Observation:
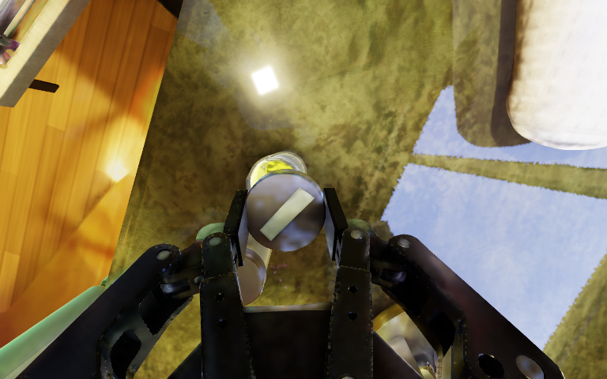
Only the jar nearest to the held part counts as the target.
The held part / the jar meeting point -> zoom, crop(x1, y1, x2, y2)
crop(220, 120, 380, 280)
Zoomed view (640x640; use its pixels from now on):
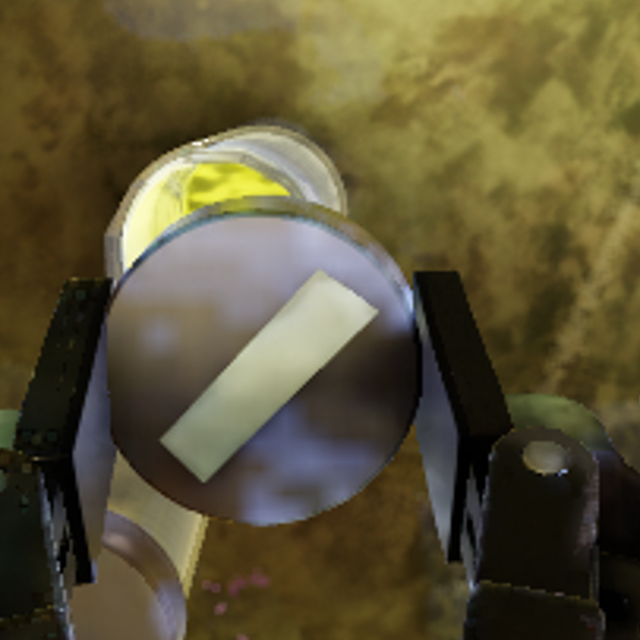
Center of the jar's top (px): (214, 263)
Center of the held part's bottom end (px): (266, 347)
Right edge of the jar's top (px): (325, 263)
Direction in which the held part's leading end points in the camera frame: [-0.03, -0.20, 0.98]
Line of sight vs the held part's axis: 16°
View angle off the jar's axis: 12°

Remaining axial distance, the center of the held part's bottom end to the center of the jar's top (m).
Can't tell exactly from nearly end-on: about 0.026 to 0.044 m. A look from the side would help.
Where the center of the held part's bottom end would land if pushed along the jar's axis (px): (278, 303)
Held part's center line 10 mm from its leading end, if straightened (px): (261, 365)

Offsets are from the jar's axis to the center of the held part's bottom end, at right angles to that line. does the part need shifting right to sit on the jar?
no

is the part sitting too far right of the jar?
yes

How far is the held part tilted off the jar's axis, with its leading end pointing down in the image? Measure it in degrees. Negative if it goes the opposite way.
-1

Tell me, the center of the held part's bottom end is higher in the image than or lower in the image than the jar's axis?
Lower
